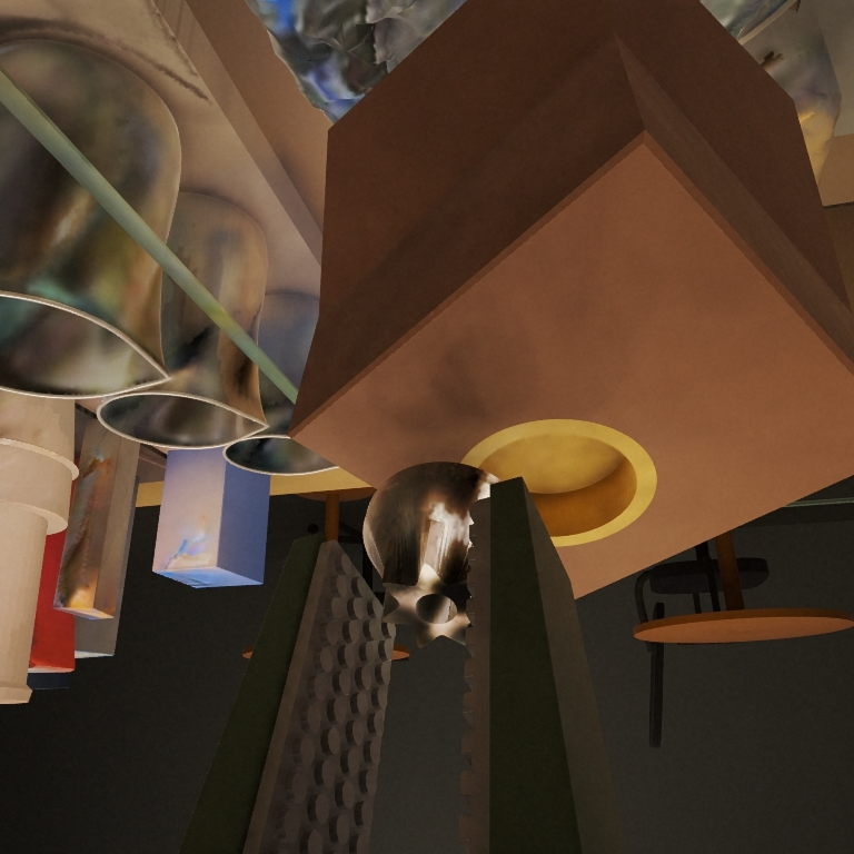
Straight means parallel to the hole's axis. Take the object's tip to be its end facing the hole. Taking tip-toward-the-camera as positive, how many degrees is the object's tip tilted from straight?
-15 degrees
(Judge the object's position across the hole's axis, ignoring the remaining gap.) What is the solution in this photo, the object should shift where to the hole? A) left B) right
B
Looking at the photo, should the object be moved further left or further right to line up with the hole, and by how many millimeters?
Further right, 18.3 mm
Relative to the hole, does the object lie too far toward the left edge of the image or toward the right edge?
It lies too far toward the left edge.
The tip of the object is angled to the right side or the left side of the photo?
It is angled to the right side.
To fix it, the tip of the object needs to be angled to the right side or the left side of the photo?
It needs to be angled to the left side.
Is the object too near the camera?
Yes
